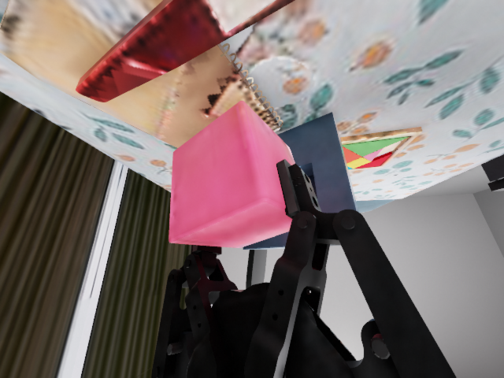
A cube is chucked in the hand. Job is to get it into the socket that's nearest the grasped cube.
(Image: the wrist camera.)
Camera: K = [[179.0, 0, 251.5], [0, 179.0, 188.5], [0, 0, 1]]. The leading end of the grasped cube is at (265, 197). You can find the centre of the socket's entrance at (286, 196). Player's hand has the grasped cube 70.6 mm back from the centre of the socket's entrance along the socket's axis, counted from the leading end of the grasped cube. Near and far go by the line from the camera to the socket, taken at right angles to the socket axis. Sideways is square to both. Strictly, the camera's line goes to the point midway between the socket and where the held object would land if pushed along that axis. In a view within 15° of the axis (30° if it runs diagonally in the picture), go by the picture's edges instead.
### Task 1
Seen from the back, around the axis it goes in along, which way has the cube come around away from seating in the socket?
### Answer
Counterclockwise
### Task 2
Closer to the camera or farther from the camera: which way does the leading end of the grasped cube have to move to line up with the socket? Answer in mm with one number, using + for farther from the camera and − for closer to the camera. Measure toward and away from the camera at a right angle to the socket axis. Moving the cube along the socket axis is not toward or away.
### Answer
18
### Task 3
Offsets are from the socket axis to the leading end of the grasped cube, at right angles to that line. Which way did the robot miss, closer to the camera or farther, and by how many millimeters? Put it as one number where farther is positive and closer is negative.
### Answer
-18 mm
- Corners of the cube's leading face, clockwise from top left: (229, 181), (289, 147), (317, 222), (239, 248)
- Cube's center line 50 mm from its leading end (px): (228, 178)
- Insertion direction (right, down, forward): [0.55, 0.27, 0.79]
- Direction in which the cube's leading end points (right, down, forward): [0.56, 0.31, 0.77]
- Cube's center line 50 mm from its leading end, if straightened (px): (228, 180)
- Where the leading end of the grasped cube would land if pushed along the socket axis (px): (293, 211)
